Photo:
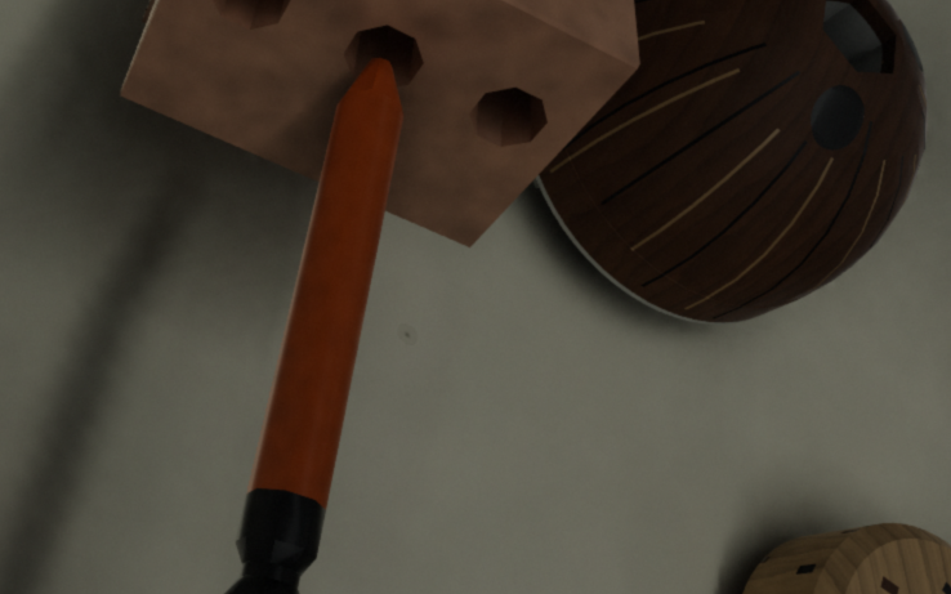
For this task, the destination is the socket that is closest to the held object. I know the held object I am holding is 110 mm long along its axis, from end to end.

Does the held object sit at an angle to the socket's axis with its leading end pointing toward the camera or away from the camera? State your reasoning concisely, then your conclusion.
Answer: If it were straight, the held object would be seen about 38° from end-on
It's seen about 50° from end-on
Its rear end leans 50 - 38 = 12° away from the camera, so its leading end points toward the camera
So: Toward
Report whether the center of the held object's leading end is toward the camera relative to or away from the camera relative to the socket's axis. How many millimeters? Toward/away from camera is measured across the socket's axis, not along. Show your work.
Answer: Leading end at (379, 65), socket at (383, 58)
Gap along the axis ≈ 0.4 mm
Pushed straight in, it lands at (380, 63)
Its miss has a component of 5.2 px away from the camera
Scale that way ≈ 7.61 px/mm
Offset = 5.2 / 7.61 = 0.7 mm
So: Away, 0.7 mm
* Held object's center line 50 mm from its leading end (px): (282, 518)
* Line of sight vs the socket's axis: 38°
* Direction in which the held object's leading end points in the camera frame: [0.20, -0.88, 0.44]
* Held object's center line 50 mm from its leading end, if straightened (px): (318, 474)
